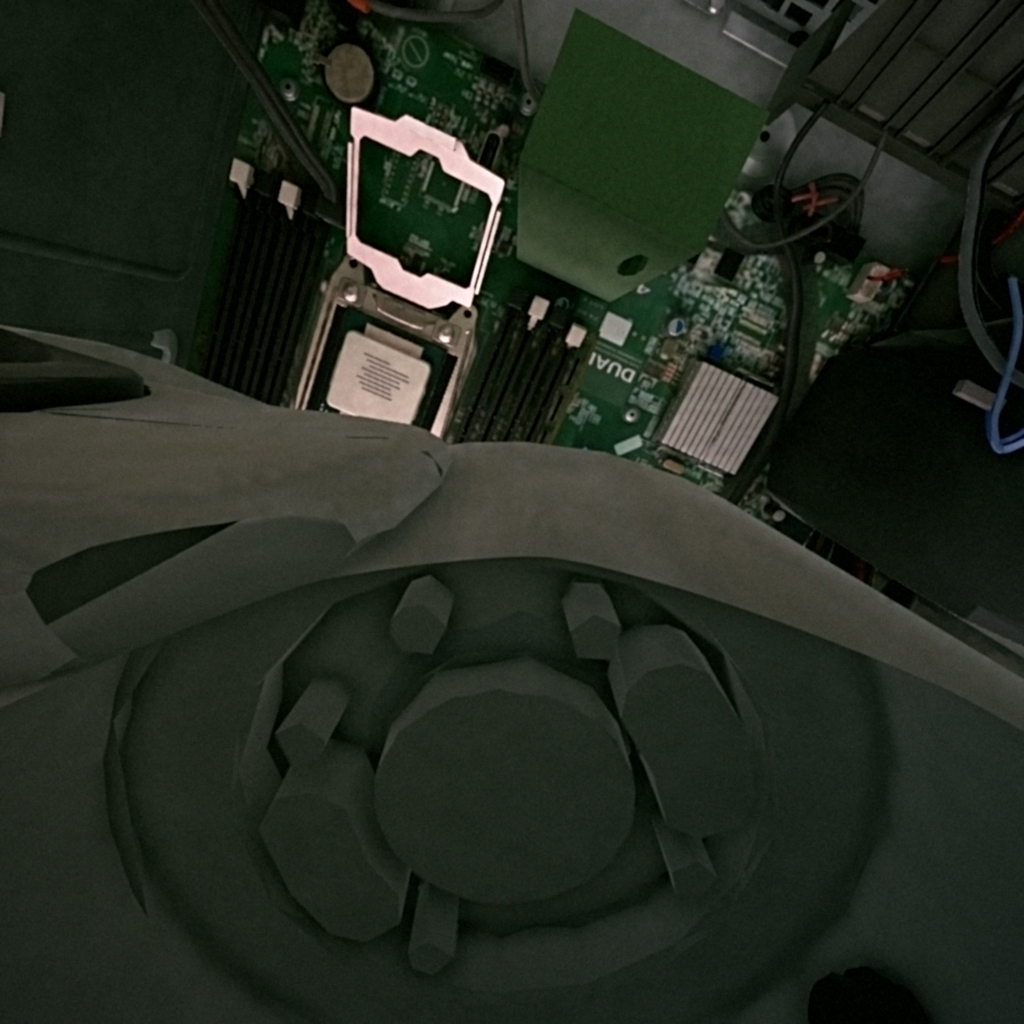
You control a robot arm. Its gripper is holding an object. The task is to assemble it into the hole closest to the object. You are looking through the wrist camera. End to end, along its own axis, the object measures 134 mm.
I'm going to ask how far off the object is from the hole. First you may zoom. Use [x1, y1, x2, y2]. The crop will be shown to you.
[400, 190, 710, 500]
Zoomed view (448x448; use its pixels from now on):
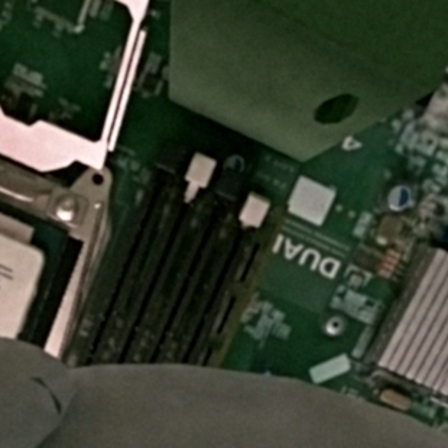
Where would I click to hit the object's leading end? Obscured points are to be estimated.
x=276, y=210
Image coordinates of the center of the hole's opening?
x=334, y=110
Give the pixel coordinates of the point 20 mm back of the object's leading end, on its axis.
x=239, y=292
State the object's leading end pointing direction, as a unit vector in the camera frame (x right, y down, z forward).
[0.40, -0.90, -0.18]
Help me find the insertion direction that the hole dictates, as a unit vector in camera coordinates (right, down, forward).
[0.39, -0.88, -0.27]
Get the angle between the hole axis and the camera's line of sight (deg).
78
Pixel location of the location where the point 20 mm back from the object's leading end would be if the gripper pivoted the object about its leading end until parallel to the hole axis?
x=239, y=292
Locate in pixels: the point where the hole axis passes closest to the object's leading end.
x=287, y=214
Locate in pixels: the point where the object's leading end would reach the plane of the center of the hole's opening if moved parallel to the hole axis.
x=322, y=108
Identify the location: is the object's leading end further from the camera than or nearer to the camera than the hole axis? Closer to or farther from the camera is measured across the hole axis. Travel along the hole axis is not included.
Further
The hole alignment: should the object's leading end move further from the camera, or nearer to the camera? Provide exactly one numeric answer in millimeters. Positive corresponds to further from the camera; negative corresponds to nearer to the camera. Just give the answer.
-2.7
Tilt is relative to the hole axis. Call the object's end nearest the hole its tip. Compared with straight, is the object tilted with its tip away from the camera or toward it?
It's tilted with its tip away from the camera.
